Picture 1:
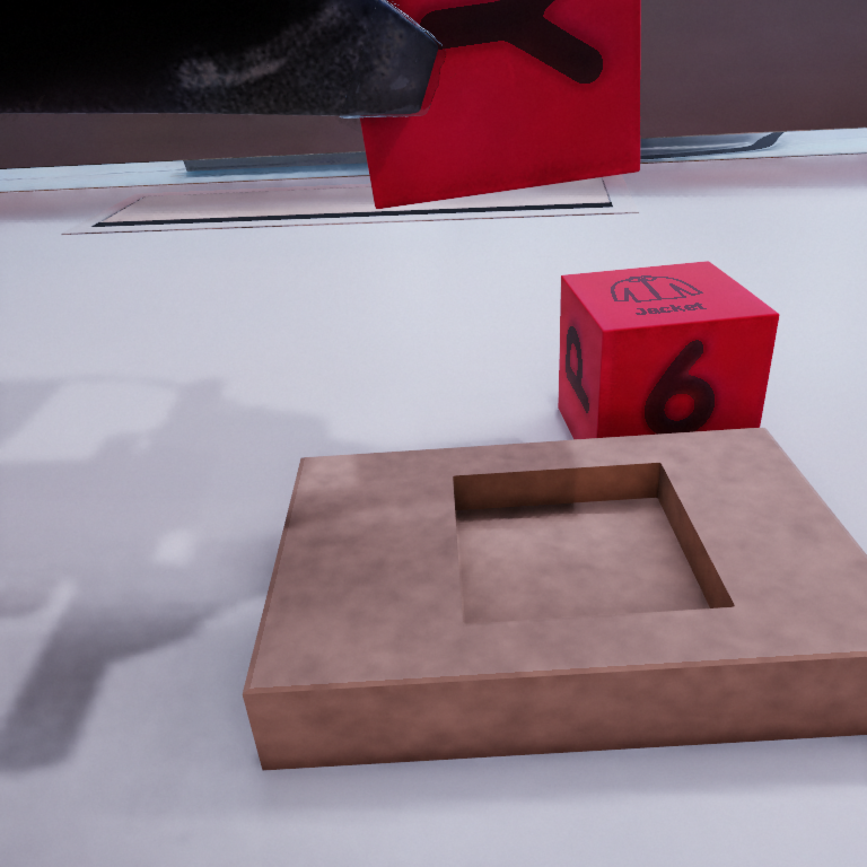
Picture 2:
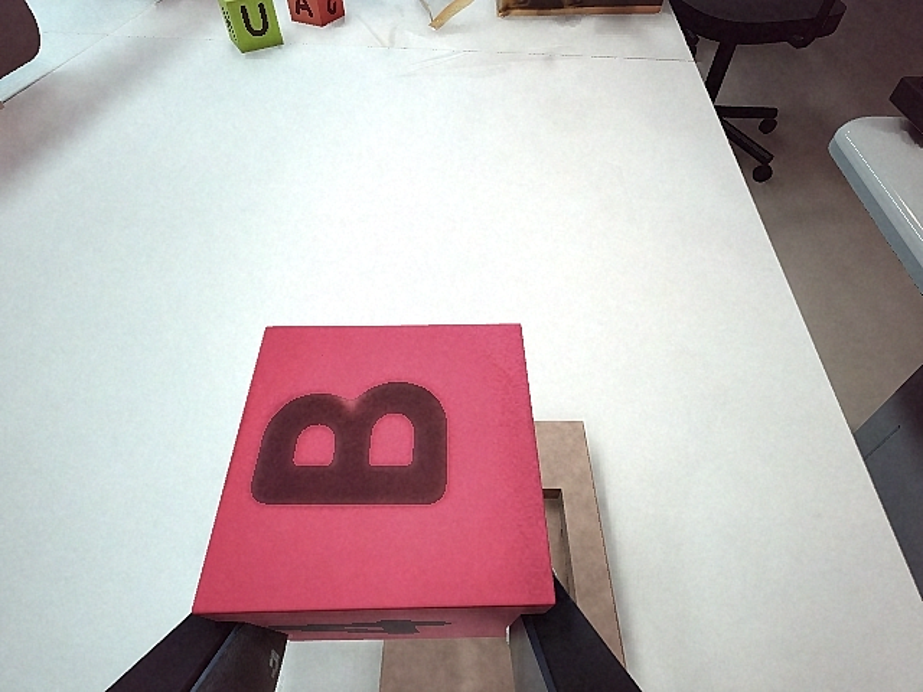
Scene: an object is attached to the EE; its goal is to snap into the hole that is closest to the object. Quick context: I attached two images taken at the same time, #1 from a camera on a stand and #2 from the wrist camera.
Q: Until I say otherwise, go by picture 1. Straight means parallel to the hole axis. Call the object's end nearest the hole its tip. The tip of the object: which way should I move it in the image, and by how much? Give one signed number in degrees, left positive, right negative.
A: 4°

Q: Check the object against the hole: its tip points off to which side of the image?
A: Right

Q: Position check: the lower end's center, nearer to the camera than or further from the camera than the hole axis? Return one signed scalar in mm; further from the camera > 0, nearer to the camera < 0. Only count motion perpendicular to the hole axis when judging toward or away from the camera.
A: 25.8

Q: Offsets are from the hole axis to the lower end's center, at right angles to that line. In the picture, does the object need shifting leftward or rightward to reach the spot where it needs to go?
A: It needs shifting rightward.

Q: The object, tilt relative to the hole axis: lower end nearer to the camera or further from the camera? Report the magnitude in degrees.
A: further, 1°

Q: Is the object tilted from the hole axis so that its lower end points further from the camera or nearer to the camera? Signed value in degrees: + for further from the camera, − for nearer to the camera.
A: 1

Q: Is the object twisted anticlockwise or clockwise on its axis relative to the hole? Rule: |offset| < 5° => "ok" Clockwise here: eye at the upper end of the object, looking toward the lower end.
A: ok
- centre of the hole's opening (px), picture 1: x=574, y=532
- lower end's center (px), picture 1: x=492, y=163
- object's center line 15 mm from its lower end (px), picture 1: x=486, y=89
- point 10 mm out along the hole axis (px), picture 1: x=575, y=497
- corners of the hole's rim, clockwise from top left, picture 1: x=452, y=475, x=660, y=462, x=735, y=607, x=463, y=624
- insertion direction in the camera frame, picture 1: [0.07, 0.87, 0.49]
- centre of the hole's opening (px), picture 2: x=500, y=555
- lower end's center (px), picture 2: x=409, y=523
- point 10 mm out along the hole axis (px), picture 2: x=501, y=547
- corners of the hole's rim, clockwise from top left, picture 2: x=432, y=488, x=561, y=488, x=581, y=635, x=426, y=635
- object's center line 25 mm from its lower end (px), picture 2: x=399, y=490
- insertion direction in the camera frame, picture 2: [0.01, 0.63, 0.78]
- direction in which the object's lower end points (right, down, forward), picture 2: [-0.01, 0.58, 0.82]
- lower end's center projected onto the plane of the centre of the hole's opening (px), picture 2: x=427, y=596
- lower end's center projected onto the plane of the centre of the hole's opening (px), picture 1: x=500, y=472

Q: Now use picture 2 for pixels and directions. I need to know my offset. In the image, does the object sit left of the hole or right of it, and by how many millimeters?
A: Left of it, 28.1 mm

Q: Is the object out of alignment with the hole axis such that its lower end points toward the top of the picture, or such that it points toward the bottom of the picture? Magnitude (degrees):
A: up, 4°

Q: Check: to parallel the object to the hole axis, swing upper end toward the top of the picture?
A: yes

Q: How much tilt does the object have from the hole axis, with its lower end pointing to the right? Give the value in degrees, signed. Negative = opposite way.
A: -1

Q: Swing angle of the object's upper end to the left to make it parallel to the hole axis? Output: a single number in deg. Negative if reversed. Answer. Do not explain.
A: 1
